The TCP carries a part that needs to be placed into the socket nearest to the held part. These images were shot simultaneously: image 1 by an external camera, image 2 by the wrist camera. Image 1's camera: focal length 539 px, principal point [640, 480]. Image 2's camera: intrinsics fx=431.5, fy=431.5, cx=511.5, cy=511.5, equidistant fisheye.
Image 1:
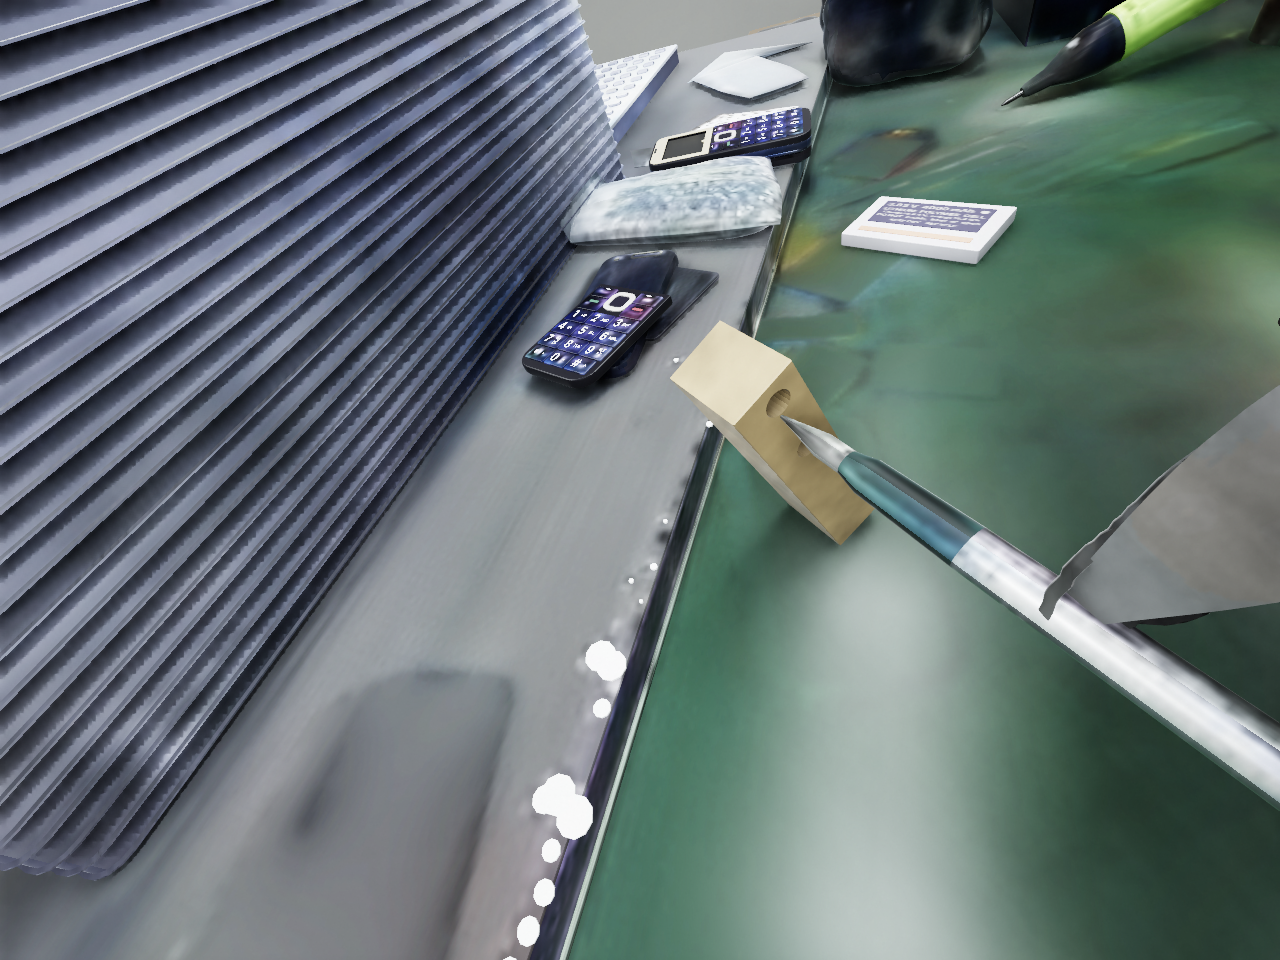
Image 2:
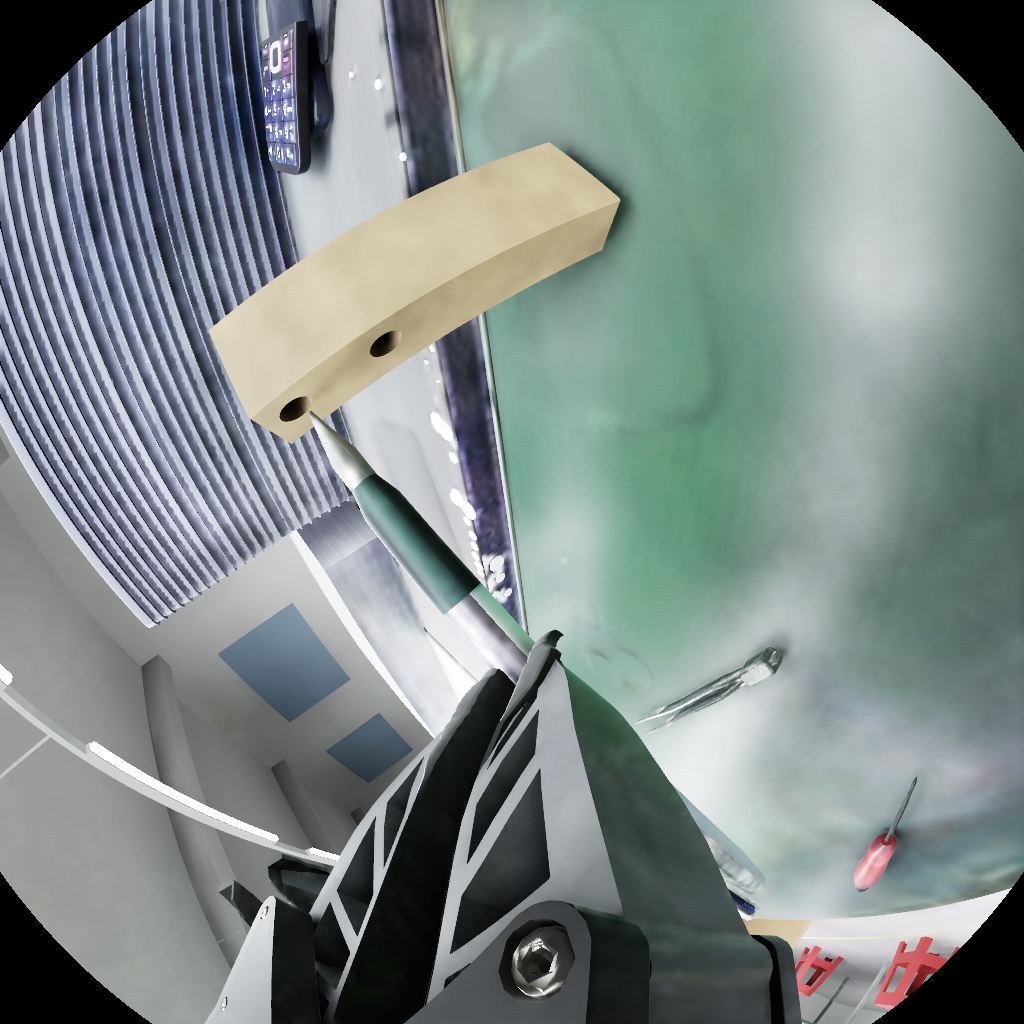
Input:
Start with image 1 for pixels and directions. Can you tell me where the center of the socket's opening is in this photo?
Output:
[778, 403]

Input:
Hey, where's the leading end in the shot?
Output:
[781, 416]

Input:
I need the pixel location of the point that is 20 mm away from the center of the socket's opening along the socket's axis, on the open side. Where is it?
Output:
[835, 440]

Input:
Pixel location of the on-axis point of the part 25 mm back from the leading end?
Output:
[855, 468]

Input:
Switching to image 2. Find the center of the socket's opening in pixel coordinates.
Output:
[295, 409]

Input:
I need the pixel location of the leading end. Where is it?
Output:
[309, 412]

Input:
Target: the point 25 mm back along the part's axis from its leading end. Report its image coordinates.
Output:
[372, 493]

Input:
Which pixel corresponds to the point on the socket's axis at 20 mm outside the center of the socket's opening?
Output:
[337, 478]

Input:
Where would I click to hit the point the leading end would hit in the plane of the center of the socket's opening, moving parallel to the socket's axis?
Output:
[306, 406]

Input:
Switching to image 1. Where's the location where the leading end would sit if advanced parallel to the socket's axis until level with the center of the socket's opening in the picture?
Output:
[776, 412]

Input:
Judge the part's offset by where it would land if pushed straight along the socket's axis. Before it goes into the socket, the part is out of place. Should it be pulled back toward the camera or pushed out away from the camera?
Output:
Pulled back

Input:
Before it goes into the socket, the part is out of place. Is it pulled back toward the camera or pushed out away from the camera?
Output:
Pushed out

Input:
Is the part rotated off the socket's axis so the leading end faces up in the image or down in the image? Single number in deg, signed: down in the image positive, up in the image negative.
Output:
-1

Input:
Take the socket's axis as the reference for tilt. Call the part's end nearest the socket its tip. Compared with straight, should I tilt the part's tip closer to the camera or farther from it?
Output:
Farther from the camera.

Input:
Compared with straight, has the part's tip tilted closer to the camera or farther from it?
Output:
Closer to the camera.
